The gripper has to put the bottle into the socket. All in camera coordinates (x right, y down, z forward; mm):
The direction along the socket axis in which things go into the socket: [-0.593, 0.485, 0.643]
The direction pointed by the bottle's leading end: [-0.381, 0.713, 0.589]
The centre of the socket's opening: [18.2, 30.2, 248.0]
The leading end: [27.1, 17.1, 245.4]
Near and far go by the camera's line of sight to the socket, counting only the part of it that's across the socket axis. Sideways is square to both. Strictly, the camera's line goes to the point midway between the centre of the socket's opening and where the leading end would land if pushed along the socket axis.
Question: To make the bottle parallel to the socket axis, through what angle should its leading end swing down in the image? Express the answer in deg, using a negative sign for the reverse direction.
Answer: -18
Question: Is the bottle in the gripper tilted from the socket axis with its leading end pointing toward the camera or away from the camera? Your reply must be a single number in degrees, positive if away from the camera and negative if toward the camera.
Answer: +2
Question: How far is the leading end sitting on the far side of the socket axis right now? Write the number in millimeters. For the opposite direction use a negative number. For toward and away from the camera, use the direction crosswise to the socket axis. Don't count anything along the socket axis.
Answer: +6.9
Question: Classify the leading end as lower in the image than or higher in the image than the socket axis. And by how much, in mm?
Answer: 5.8 mm higher
